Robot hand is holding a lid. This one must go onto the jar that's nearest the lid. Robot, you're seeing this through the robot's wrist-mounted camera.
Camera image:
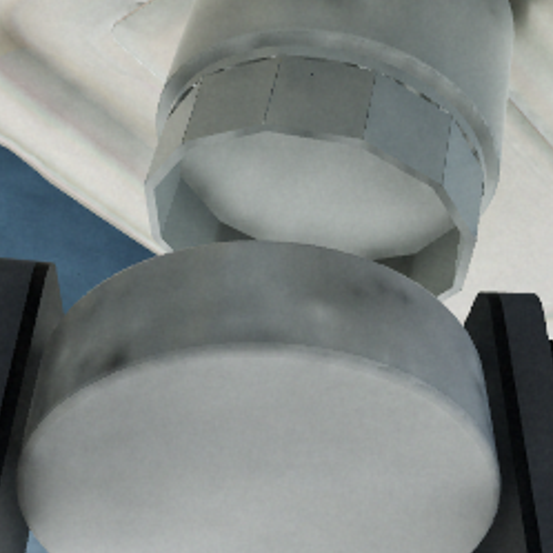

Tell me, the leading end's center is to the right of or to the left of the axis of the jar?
Left
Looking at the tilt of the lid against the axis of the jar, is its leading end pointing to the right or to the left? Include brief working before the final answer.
Leading end at [263, 399]
10 mm back along its center line: [261, 466]
If it were straight, that would be at [246, 475]
The difference has a component of 12.7 px to the right
At about 8.57 px/mm, that's 12.7 / 8.57 = 1.5 mm
Its tail end leans asin(1.5 / 10) = 9° that way, so its leading end points to the left
Final answer: Left
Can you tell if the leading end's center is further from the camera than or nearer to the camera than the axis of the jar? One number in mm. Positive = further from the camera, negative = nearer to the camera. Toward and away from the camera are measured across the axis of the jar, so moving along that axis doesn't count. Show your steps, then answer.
Leading end at [263, 399], jar at [306, 239]
Gap along the axis ≈ 28.2 mm
Pushed straight on, it lands at [303, 217]
Its miss has a component of 21.5 px nearer to the camera
Scale that way ≈ 4.14 px/mm
Offset = 21.5 / 4.14 = 5.2 mm
Final answer: -5.2
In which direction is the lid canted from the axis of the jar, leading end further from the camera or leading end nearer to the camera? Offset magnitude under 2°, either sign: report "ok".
Further
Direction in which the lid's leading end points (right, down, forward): [-0.02, -0.70, 0.72]
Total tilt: 16°
